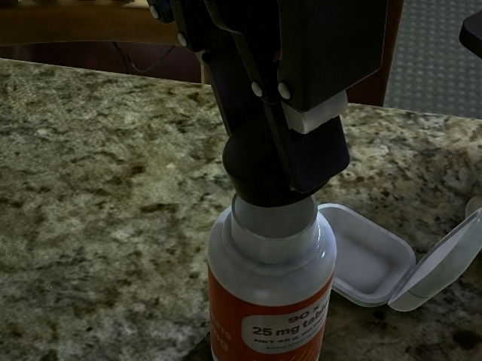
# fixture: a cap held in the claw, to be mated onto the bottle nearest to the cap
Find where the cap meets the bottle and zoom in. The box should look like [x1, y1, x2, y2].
[210, 90, 380, 260]
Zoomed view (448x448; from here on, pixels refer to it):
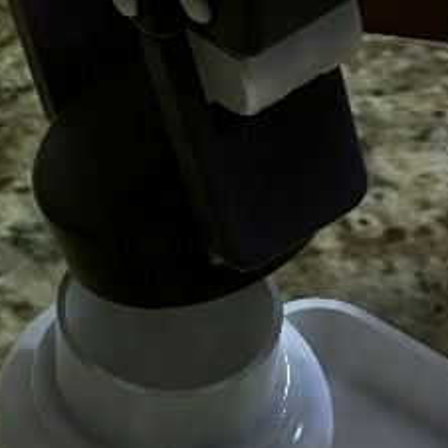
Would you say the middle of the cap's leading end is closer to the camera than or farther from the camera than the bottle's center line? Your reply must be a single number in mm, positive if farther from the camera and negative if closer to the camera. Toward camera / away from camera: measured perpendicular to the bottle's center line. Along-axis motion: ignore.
+8.2
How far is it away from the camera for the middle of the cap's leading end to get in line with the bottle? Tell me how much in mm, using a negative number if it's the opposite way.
-8.2
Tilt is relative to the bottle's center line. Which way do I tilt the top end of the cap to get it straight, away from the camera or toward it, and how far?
Toward the camera, 7 degrees
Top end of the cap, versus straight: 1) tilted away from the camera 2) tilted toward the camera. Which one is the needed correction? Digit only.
2
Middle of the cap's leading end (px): (200, 207)
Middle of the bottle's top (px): (169, 306)
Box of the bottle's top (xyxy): [55, 221, 283, 398]
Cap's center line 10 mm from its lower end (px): (177, 153)
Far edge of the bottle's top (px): (175, 221)
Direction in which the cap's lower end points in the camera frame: [0.34, 0.72, 0.61]
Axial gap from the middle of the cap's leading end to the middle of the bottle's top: 11.9 mm
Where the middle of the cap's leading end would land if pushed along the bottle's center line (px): (195, 263)
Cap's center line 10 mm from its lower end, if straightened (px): (204, 157)
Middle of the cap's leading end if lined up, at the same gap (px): (172, 251)
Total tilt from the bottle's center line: 22°
